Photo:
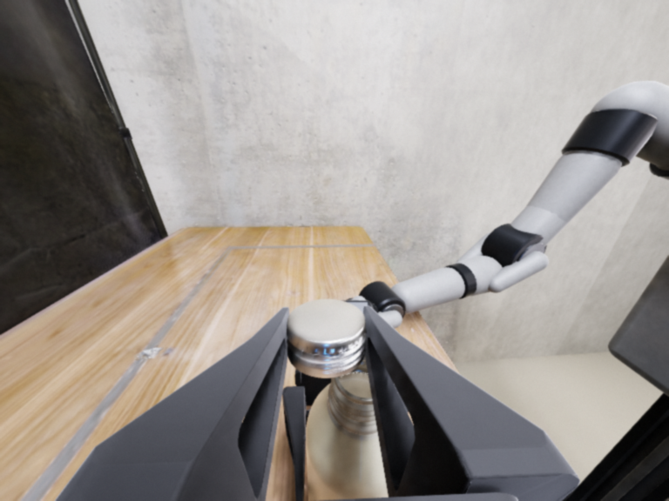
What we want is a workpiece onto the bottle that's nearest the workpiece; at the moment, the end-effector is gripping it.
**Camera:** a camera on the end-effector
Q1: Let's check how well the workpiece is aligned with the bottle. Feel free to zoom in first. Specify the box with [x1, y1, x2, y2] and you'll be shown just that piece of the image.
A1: [200, 241, 460, 501]
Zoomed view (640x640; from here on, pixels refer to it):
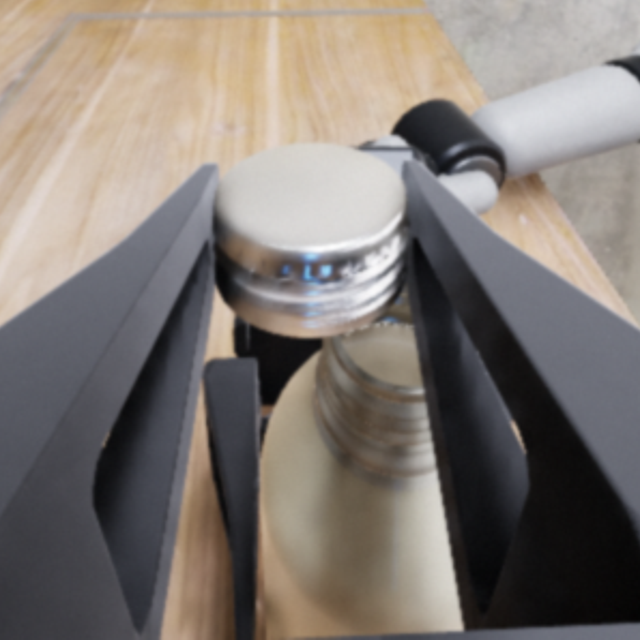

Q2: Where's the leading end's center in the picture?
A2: [311, 260]

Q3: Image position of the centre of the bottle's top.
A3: [401, 321]

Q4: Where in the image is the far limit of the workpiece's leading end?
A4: [321, 204]

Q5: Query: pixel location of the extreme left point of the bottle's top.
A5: [327, 313]

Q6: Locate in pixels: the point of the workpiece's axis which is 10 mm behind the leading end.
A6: [311, 217]

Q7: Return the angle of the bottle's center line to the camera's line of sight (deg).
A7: 39 deg

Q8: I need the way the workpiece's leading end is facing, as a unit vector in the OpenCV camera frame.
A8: [-0.01, 0.96, 0.27]

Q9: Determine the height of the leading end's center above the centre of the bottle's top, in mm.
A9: 22.4 mm

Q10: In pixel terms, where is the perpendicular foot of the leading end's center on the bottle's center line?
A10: [409, 246]

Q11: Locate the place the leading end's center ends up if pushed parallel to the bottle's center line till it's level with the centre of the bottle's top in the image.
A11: [310, 336]

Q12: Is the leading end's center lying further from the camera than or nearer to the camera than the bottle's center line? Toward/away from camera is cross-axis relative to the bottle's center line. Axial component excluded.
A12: Nearer

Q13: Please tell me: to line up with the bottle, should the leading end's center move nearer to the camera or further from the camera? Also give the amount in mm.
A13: Further, 6.1 mm

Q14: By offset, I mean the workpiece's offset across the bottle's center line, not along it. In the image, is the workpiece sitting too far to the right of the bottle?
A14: No

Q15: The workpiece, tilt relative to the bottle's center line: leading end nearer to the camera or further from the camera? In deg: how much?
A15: Nearer, 8 deg

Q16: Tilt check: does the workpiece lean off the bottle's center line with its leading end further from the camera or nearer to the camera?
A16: Nearer

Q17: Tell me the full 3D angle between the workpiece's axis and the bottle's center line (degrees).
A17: 8 deg
